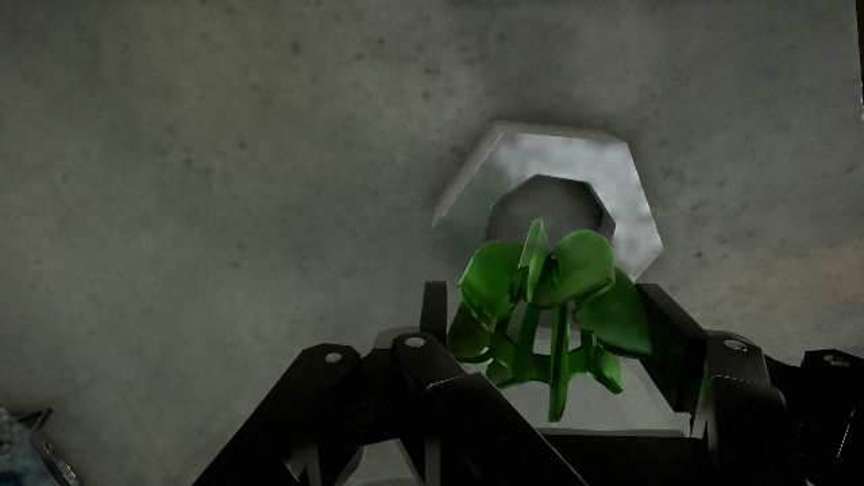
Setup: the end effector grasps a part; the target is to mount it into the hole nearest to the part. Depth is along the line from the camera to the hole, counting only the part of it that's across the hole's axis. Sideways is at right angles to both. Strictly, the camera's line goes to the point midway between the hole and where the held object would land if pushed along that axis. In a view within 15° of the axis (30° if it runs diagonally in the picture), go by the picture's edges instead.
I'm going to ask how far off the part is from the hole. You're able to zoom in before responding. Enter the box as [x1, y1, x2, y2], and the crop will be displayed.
[390, 150, 670, 430]
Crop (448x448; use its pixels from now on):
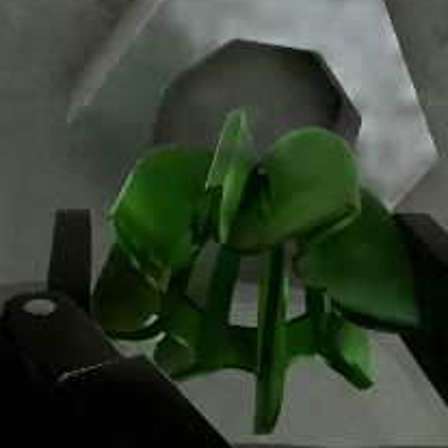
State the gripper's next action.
Swing the part's rear end 18° to the right and 5° toward the viewer, pivoting on its leading end. Move the part 1.1 mm to the right and 2.2 mm toward the viewer. Then guide it straight in.
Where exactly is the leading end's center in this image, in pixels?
(261, 171)
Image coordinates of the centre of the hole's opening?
(252, 142)
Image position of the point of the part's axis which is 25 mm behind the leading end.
(252, 237)
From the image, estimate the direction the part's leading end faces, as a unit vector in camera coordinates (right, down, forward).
[0.27, -0.53, 0.80]
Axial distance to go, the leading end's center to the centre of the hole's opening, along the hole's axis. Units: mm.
12.9 mm
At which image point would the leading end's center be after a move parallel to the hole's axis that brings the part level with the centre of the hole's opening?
(252, 151)
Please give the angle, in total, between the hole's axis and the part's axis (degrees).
19
